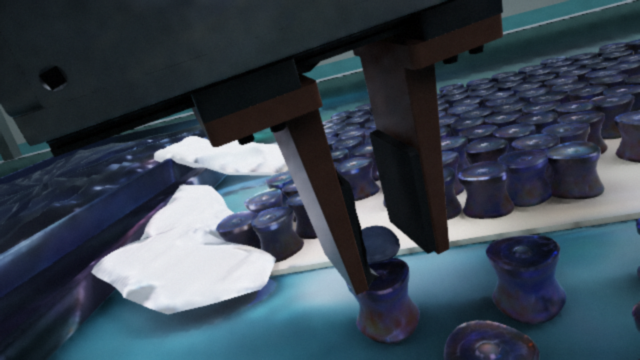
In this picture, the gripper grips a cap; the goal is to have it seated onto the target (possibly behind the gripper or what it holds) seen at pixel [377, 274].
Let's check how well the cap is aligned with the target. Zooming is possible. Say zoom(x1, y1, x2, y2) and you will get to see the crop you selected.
zoom(290, 190, 400, 300)
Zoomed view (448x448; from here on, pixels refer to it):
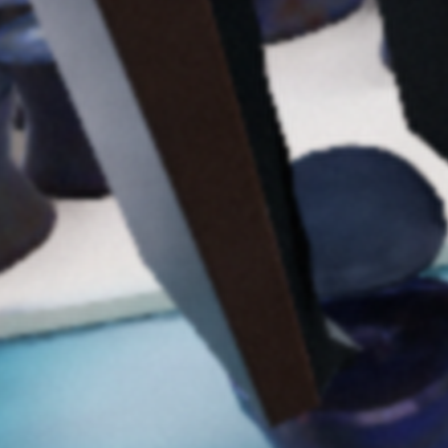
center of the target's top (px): (355, 342)
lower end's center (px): (335, 228)
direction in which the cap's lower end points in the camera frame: [0.22, 0.84, 0.50]
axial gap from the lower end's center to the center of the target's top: 9.8 mm
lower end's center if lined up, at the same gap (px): (331, 244)
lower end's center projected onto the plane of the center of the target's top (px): (359, 325)
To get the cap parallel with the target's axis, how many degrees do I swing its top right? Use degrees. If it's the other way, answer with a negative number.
-1
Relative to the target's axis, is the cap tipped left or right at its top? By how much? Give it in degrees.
right, 1°
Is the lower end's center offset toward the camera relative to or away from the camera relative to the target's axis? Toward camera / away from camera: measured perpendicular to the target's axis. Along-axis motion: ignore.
away
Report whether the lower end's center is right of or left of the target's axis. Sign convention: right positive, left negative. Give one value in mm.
0.6
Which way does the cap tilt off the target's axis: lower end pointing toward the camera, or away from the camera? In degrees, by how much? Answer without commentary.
away, 12°
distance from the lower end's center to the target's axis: 2.8 mm
